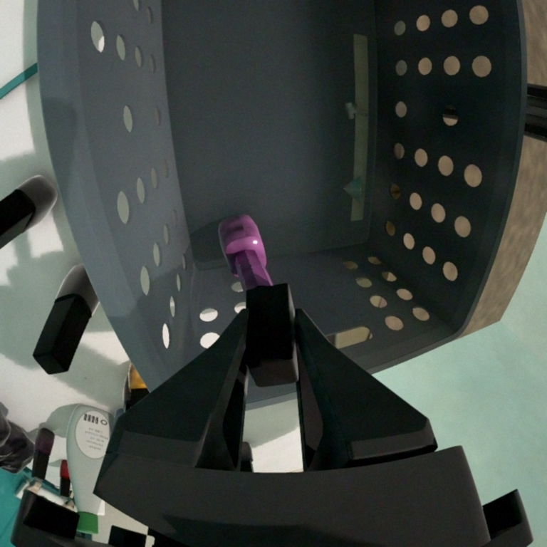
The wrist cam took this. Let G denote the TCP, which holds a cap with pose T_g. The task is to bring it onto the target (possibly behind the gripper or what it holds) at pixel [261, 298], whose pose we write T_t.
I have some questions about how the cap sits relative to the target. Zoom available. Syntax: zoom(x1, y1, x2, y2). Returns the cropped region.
zoom(190, 220, 360, 390)
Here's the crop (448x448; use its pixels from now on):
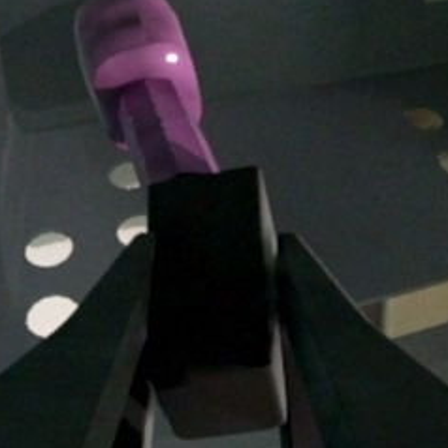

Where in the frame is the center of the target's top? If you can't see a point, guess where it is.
(189, 205)

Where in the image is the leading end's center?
(213, 218)

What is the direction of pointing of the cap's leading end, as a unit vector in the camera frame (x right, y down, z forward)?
[-0.02, -0.56, 0.83]

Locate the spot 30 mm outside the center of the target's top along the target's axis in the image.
(235, 322)

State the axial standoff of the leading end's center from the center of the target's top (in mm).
5

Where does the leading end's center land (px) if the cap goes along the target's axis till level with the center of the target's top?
(206, 201)

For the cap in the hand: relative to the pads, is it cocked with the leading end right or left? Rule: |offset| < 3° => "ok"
ok

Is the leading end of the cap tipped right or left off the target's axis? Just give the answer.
right

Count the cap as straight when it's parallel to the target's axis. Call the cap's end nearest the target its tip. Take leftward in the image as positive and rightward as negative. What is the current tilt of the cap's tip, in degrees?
-14°

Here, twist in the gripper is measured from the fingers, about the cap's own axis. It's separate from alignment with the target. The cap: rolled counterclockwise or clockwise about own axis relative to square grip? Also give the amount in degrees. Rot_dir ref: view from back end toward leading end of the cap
12° counterclockwise
